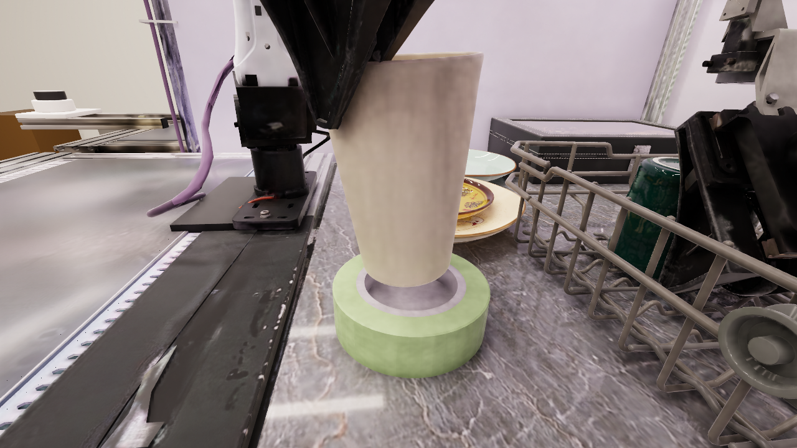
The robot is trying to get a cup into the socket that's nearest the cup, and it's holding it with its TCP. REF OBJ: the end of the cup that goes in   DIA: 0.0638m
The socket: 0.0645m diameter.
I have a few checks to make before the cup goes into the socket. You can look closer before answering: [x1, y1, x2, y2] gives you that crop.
[220, 0, 570, 350]
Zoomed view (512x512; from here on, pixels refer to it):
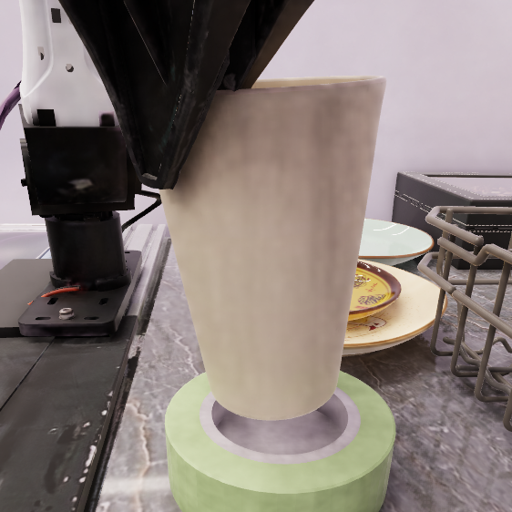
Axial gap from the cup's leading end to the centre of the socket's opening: 11 mm
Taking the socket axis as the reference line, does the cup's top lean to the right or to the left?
Left
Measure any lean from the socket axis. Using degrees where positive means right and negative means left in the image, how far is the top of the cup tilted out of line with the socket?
-4°
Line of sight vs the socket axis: 56°
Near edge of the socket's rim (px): [278, 454]
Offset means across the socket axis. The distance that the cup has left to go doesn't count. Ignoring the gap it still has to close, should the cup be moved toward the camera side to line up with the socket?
Yes
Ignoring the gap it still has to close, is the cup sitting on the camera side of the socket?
No
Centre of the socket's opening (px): [279, 410]
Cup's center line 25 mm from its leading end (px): [271, 337]
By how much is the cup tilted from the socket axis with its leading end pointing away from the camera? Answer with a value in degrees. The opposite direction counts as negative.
4
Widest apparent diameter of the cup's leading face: 125 px
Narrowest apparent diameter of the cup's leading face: 72 px
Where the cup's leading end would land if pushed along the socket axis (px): [272, 401]
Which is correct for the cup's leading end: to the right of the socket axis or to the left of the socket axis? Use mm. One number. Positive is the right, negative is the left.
-3
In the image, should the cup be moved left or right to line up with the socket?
Right
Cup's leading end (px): [273, 382]
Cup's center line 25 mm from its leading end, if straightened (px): [275, 335]
